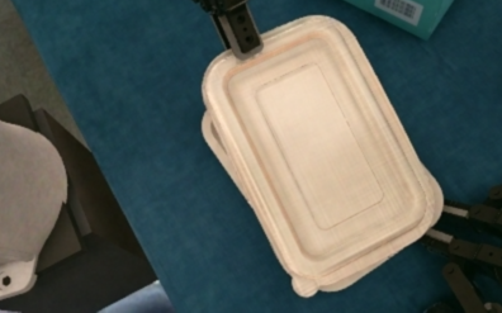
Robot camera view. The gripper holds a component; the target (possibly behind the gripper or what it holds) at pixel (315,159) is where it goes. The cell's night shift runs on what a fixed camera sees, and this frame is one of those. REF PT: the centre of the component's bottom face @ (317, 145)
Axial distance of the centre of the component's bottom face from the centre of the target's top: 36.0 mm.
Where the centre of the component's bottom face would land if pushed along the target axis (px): (317, 159)
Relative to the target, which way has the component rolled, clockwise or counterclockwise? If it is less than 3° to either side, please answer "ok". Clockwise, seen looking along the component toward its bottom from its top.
Clockwise
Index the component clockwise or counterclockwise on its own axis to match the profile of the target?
Counterclockwise
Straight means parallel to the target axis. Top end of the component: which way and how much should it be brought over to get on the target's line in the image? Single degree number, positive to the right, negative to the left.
-17°
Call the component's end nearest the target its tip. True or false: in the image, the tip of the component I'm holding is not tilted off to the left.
False
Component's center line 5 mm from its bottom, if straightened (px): (318, 142)
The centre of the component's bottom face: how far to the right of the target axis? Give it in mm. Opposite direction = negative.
1.3
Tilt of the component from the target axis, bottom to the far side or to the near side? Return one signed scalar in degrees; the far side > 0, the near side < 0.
10
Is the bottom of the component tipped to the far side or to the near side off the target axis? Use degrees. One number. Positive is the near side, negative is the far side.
-10
